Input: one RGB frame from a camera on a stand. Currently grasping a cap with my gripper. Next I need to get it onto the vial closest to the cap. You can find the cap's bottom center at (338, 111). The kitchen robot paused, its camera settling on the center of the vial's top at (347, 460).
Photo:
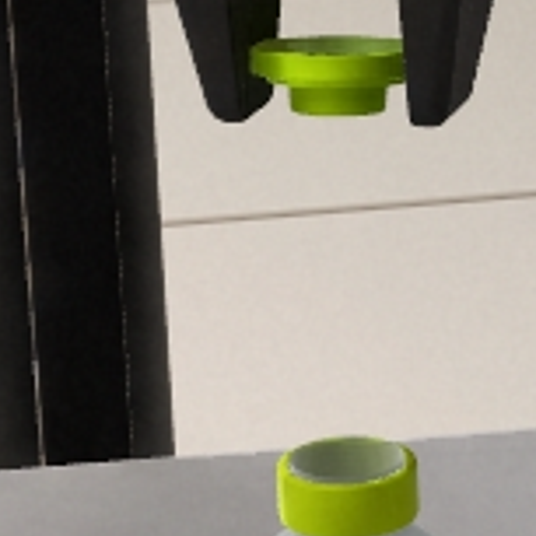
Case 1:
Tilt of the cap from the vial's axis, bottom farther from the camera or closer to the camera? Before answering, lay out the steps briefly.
Bottom at (338, 111)
10 mm back along its center line: (337, 9)
If it were straight, that would be at (333, 13)
The difference has a component of 5.5 px farther from the camera
At about 2.94 px/mm, that's 5.5 / 2.94 = 1.9 mm
Its rear end leans asin(1.9 / 10) = 11° that way, so its bottom points closer to the camera
Answer: closer

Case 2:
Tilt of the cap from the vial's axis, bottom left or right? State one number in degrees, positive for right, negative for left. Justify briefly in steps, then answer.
Bottom at (338, 111)
10 mm back along its center line: (337, 9)
If it were straight, that would be at (333, 13)
The difference has a component of 4.0 px right
At about 10.24 px/mm, that's 4.0 / 10.24 = 0.4 mm
Its rear end leans asin(0.4 / 10) = 2° that way, so its bottom points left
Answer: -2

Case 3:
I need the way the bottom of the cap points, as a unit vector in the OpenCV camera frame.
[0.00, 0.98, 0.21]

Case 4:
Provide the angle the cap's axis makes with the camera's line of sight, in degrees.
83

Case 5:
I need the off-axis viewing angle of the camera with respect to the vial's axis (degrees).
68

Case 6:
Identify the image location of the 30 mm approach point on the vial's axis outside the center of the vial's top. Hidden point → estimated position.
(334, 177)

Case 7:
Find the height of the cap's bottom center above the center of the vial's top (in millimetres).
35.9

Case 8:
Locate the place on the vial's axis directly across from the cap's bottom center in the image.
(332, 119)
